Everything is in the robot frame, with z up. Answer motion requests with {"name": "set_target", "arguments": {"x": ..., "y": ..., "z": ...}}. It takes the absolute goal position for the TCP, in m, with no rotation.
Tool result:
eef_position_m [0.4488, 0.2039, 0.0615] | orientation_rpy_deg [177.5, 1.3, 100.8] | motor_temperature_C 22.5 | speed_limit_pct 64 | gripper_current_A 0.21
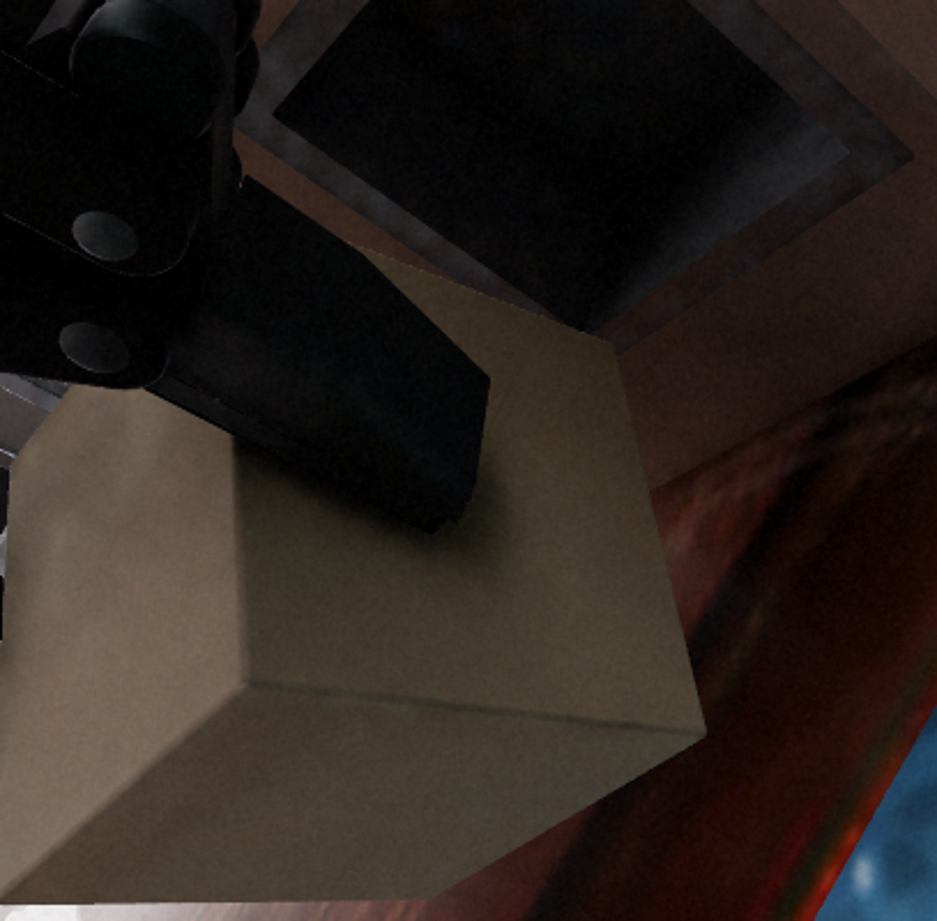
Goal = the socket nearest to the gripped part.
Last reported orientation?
[177.5, 1.3, 100.8]
